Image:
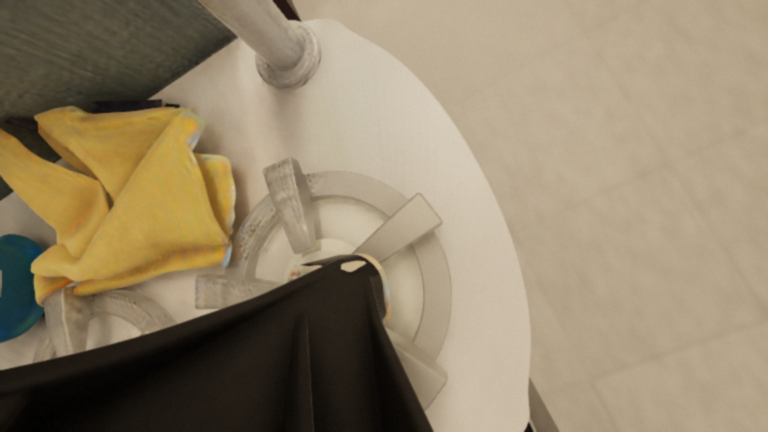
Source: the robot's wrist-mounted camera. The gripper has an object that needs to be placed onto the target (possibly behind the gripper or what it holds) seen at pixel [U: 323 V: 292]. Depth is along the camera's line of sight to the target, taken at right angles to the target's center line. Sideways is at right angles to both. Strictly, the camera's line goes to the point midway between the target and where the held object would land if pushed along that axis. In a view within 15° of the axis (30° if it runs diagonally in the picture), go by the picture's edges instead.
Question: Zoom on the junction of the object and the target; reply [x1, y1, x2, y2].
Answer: [240, 40, 580, 380]
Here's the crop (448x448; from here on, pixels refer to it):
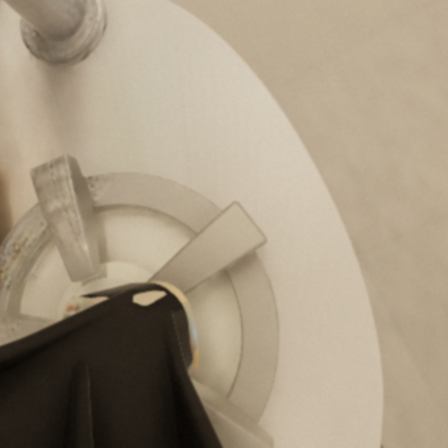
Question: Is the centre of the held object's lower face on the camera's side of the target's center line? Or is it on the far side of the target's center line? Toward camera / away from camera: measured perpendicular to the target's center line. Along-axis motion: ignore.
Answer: Camera's side
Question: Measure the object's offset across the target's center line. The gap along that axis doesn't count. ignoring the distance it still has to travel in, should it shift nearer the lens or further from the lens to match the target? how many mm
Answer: further from the lens, 29.2 mm
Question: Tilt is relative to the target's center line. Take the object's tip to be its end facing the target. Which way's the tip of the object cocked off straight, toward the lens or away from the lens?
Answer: Toward
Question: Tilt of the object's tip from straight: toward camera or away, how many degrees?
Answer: Toward, 28°
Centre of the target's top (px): (110, 332)
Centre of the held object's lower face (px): (162, 327)
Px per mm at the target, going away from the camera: 2.4
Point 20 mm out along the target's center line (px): (86, 343)
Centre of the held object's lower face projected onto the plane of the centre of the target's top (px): (182, 315)
